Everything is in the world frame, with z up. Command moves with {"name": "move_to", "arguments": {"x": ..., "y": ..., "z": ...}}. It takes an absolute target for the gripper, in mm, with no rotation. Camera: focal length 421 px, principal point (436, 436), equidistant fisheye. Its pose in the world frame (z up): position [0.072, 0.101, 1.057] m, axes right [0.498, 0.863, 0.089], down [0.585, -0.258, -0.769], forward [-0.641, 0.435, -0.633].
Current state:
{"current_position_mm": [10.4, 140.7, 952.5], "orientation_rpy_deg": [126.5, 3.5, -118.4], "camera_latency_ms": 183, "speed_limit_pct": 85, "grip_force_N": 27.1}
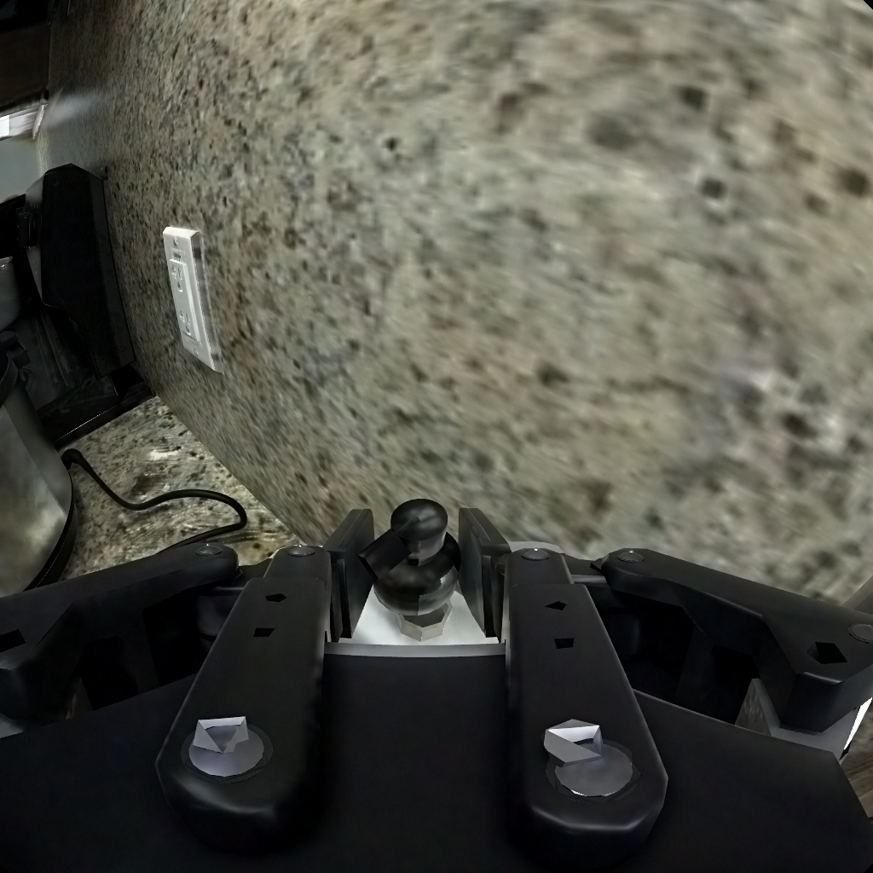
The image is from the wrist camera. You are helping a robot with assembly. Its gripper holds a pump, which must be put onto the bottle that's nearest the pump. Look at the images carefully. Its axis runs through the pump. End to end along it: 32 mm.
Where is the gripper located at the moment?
[10.4, 140.7, 952.5]
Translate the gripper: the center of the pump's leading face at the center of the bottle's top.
{"name": "move_to", "arguments": {"x": 10.7, "y": 144.8, "z": 933.4}}
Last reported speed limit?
85%
